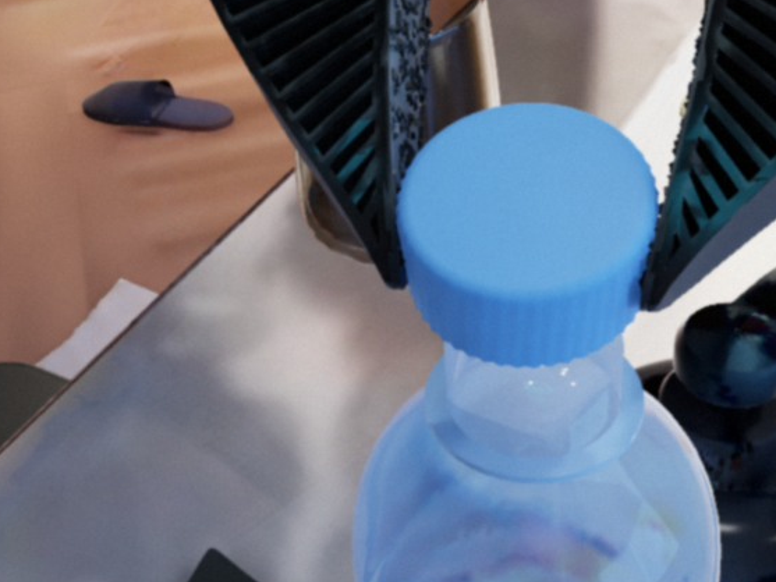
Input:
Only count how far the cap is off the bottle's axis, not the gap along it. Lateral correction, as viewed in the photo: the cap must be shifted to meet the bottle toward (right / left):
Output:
Right

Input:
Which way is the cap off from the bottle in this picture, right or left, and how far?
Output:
Left, 1 mm

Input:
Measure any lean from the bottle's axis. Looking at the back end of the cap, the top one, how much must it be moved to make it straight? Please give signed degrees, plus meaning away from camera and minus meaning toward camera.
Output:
+14°

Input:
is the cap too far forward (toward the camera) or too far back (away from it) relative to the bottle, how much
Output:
too far forward, 9 mm

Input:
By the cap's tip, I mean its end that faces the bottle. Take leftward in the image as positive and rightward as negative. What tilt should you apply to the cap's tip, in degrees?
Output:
2°

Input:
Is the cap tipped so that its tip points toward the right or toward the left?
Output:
Its tip points toward the right.
